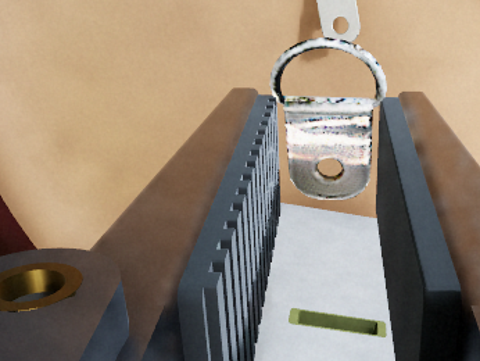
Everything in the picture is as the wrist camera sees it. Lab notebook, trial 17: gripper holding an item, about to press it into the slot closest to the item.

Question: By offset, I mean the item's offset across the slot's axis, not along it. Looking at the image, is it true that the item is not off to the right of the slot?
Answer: Yes
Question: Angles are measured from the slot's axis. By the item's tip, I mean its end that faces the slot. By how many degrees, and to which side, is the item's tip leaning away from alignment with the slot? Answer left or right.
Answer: 8 degrees, right
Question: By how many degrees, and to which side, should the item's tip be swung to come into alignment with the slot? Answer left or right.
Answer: 8 degrees, left
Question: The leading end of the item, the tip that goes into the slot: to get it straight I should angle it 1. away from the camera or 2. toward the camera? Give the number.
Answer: 2
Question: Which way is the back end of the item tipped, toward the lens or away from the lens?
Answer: Toward the lens
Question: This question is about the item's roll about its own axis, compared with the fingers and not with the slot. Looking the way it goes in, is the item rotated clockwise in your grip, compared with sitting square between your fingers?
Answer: Yes
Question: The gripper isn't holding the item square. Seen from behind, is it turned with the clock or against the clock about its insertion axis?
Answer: It's turned with the clock.
